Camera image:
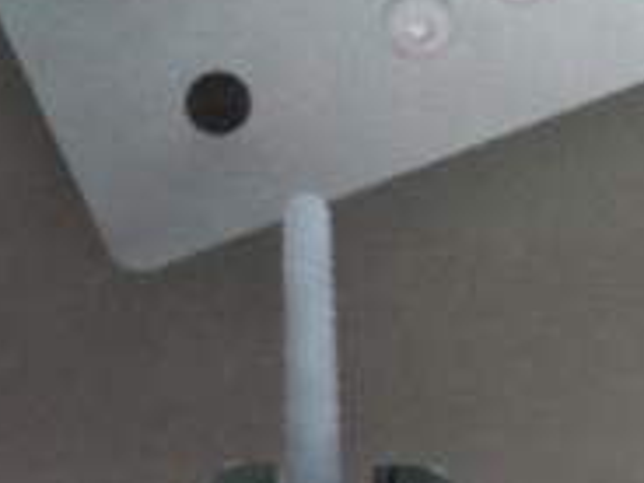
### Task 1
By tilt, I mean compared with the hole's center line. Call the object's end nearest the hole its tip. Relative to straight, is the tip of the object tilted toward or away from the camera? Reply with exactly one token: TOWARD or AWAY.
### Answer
TOWARD
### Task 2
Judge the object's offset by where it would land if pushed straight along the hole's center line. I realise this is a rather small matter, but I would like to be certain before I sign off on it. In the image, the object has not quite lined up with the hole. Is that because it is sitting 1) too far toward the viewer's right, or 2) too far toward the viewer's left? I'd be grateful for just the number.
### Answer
1
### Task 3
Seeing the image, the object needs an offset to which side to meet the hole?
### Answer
The left
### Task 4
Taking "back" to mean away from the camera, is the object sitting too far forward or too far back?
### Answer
too far forward
